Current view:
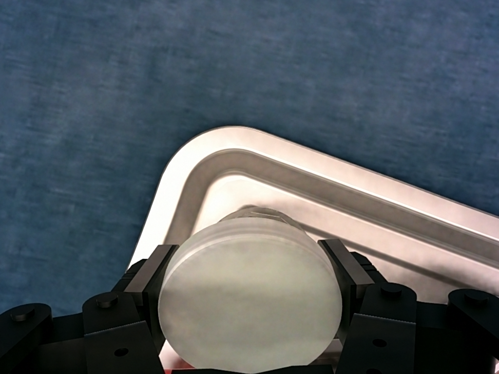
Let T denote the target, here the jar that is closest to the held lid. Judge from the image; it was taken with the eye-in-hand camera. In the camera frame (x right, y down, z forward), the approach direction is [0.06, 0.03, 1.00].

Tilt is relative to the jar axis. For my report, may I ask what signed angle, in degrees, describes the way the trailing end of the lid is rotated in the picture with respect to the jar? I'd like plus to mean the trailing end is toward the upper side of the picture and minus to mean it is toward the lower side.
-26°

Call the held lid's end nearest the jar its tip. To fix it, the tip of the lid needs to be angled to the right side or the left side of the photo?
It needs to be angled to the right side.

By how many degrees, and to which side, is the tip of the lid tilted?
4° to the left
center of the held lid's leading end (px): x=249, y=292
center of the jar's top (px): x=255, y=271
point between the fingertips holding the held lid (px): x=249, y=271
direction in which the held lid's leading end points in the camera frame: [-0.02, -0.41, 0.91]

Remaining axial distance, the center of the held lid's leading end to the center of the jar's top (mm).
Can't tell exactly when looking along the axis: roughly 35 to 53 mm. A look from the side would help.
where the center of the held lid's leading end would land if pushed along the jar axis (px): x=255, y=271
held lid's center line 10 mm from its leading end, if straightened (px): x=247, y=299
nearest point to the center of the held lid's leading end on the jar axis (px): x=249, y=292
